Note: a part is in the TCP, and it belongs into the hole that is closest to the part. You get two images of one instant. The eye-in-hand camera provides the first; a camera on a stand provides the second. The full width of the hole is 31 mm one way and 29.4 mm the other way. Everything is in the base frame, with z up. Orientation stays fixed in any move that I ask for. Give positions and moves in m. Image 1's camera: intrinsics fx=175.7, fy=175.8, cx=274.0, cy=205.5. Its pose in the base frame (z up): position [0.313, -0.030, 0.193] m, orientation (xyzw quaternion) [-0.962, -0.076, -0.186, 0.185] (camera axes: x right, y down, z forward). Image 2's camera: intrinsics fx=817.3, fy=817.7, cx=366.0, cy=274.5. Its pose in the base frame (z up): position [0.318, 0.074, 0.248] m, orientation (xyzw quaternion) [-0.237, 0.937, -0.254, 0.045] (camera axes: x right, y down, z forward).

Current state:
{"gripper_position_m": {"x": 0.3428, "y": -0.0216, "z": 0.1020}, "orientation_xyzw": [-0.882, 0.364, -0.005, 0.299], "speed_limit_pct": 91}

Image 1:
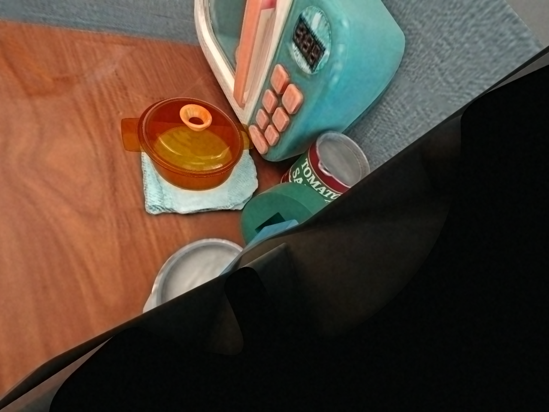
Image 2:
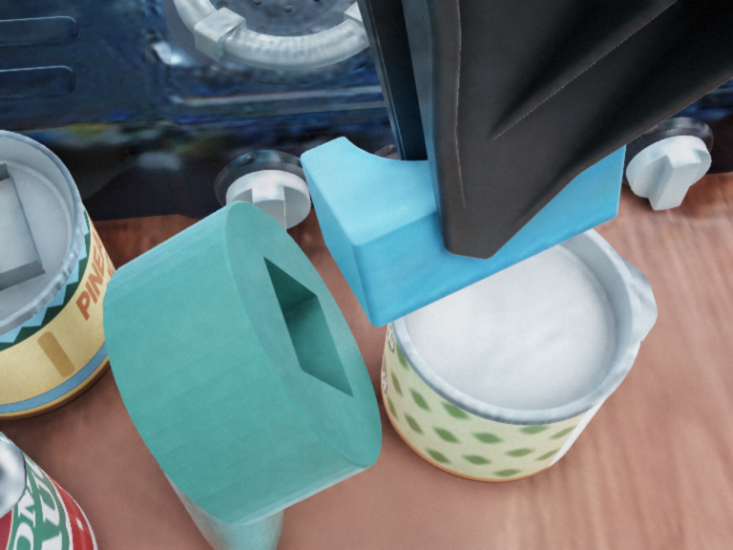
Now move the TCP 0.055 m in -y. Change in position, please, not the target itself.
{"x": 0.0000, "y": -0.0550, "z": 0.0000}
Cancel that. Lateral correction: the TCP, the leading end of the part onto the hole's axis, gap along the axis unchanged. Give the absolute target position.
{"x": 0.3333, "y": -0.0266, "z": 0.0810}
